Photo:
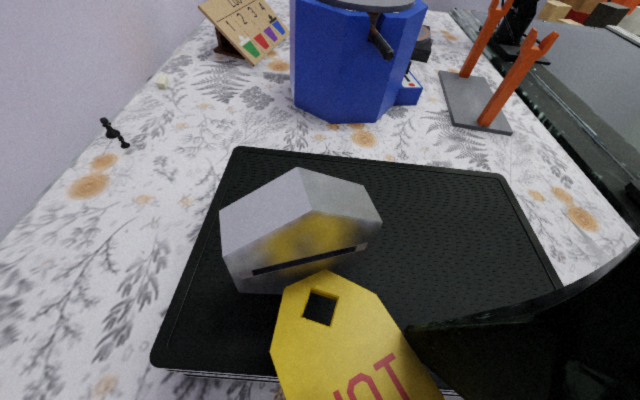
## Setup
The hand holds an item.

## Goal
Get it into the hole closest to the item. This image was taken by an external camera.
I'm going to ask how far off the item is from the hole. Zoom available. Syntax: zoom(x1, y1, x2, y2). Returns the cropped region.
zoom(160, 170, 390, 400)
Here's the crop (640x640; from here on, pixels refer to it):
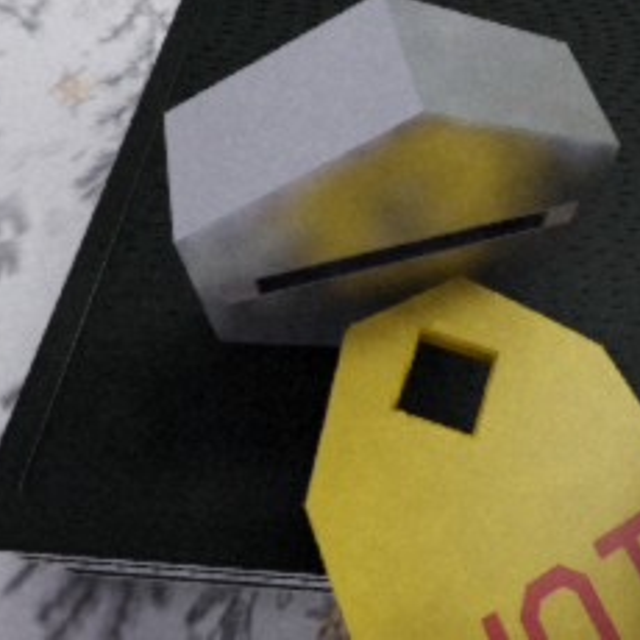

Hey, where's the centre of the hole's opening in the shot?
(409, 251)

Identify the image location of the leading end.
(405, 306)

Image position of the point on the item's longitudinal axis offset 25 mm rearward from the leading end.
(461, 419)

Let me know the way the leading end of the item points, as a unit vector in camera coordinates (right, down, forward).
[-0.46, -0.67, 0.58]

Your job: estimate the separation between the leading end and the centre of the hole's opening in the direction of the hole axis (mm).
3.4

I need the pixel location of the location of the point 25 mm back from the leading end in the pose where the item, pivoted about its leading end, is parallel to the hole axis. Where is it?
(439, 431)

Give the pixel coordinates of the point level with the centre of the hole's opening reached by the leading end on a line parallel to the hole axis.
(400, 291)

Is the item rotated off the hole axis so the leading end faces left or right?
left

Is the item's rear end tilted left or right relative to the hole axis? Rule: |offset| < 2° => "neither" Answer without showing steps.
right

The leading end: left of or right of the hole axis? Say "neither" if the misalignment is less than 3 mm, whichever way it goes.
left

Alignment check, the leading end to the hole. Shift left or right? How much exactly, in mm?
3.7 mm right

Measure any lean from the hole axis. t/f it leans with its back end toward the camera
true

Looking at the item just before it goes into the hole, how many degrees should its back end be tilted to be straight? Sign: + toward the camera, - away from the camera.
-3°

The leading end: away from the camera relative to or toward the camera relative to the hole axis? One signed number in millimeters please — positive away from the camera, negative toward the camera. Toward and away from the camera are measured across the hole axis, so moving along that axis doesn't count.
18.6

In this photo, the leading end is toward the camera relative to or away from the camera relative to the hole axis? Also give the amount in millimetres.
18.6 mm away

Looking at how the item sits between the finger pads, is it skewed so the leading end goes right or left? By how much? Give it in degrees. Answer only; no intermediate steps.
4° right
